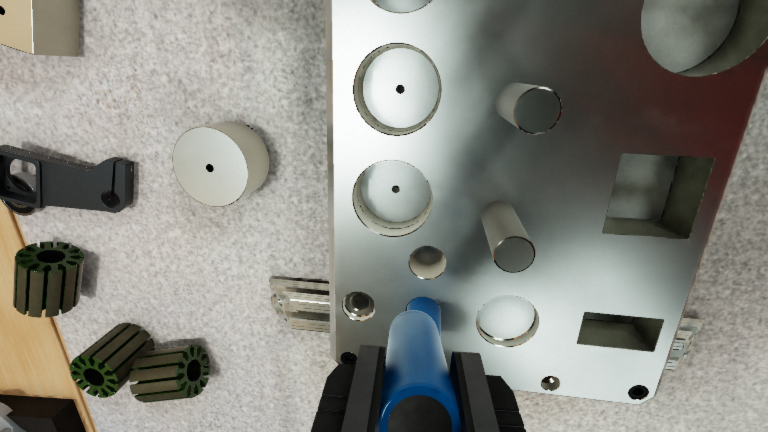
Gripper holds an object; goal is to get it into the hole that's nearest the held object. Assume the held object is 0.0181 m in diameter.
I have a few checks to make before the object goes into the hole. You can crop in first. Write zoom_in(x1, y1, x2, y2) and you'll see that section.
zoom_in(340, 152, 620, 432)
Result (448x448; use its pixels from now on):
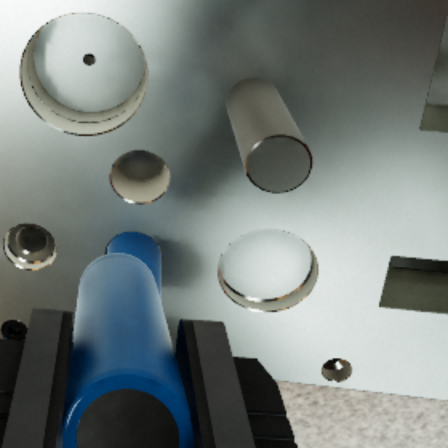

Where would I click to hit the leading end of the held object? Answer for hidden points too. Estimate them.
[117, 290]

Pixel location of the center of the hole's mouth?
[139, 177]

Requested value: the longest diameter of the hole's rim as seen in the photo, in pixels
58

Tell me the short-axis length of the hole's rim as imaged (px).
51

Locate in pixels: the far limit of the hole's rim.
[137, 202]

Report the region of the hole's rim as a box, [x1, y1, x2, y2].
[111, 150, 168, 202]

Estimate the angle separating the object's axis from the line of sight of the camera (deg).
18

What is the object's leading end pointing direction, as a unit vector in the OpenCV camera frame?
[0.05, -0.02, 1.00]

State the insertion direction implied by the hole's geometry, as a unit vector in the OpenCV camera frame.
[0.13, -0.34, 0.93]

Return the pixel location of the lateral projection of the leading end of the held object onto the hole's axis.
[131, 292]

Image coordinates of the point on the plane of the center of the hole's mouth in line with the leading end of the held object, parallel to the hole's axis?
[129, 176]

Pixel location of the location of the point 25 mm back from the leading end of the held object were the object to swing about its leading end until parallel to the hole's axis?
[109, 367]

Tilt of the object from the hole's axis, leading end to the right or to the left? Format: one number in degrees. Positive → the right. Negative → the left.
-3

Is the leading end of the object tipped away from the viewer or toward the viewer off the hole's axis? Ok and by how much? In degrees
19° away
